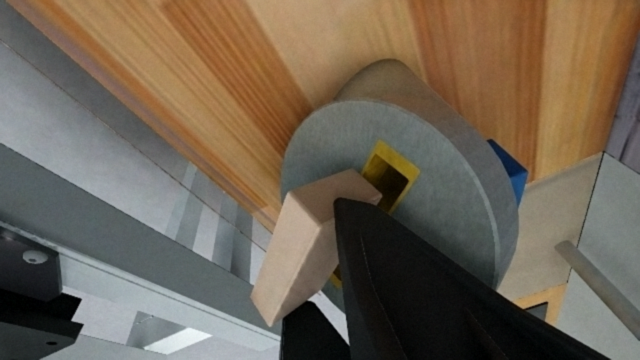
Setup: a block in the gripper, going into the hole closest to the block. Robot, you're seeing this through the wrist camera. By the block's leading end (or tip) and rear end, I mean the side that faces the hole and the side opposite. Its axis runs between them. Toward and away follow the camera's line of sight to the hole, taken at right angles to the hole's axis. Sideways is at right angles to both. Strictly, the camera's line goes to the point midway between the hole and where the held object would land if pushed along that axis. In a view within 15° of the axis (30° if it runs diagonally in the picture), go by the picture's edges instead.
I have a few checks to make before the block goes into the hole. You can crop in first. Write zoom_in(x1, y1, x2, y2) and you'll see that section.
zoom_in(190, 60, 450, 320)
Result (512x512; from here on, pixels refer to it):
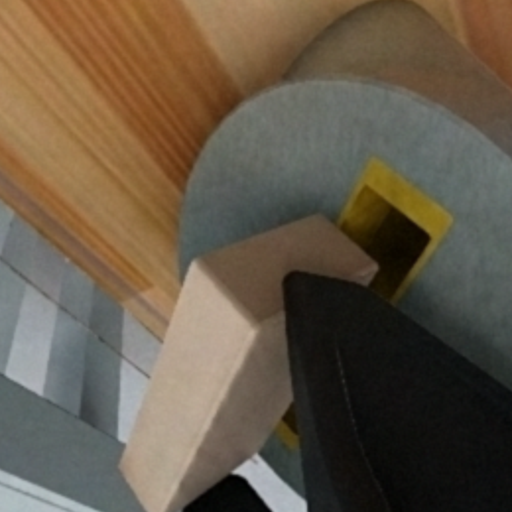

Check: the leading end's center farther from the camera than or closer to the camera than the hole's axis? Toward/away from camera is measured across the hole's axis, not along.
Farther

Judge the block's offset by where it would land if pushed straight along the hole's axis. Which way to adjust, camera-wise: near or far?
Near.

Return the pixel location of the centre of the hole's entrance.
(325, 327)

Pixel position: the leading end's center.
(287, 348)

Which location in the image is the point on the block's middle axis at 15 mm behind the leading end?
(230, 381)

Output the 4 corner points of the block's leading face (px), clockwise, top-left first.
(322, 210), (384, 265), (261, 451), (222, 402)

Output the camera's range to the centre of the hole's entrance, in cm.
10.7 cm

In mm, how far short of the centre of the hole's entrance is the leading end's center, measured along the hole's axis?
6.6 mm

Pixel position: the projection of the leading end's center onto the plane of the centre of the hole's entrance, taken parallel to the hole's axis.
(308, 335)

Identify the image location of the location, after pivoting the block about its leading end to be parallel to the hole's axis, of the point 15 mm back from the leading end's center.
(230, 381)
